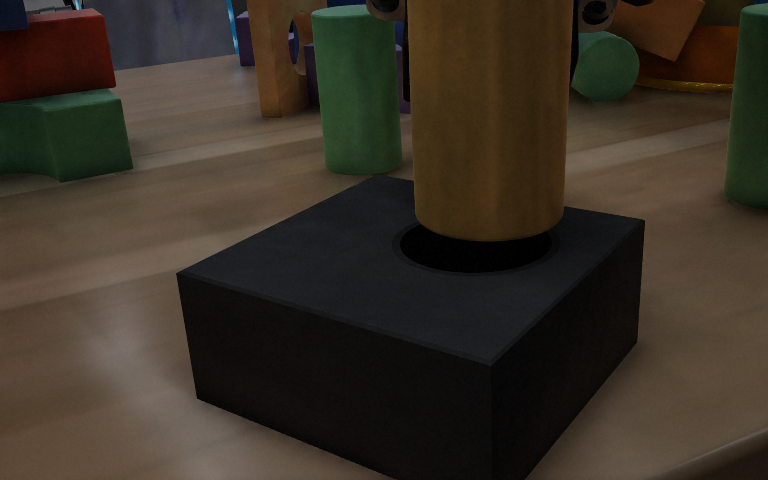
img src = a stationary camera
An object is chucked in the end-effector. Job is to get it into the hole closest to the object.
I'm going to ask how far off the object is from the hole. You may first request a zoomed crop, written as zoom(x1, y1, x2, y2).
zoom(340, 0, 710, 370)
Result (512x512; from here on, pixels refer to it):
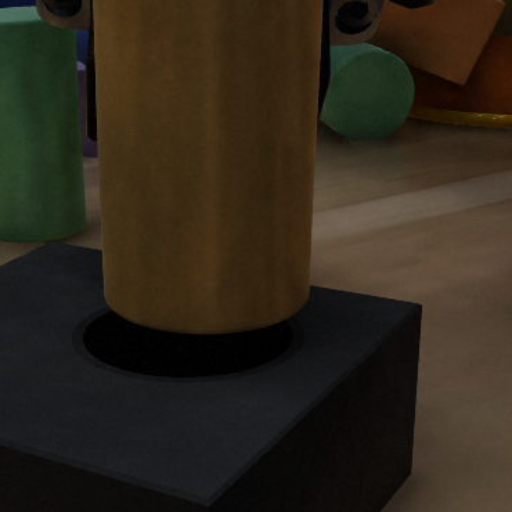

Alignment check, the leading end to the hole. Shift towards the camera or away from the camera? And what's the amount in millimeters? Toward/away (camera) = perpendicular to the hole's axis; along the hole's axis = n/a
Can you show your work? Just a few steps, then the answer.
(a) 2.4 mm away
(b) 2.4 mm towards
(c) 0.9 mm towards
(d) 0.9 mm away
Leading end at (205, 295), hole at (187, 333)
Gap along the axis ≈ 6.6 mm
Pushed straight in, it lands at (205, 328)
Its miss has a component of 4.9 px away from the camera
Scale that way ≈ 2.06 px/mm
Offset = 4.9 / 2.06 = 2.4 mm
=> b

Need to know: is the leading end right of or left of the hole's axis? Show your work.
Leading end at (205, 295), hole at (187, 333)
Gap along the axis ≈ 6.6 mm
Pushed straight in, it lands at (205, 328)
Its miss has a component of 19.0 px right
Scale that way ≈ 5.35 px/mm
Offset = 19.0 / 5.35 = 3.6 mm
=> right

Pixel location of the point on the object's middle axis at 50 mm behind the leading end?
(204, 22)

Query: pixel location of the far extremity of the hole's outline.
(187, 296)

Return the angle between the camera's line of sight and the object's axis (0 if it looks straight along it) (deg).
68°

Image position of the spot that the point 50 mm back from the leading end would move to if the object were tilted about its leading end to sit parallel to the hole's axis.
(202, 22)
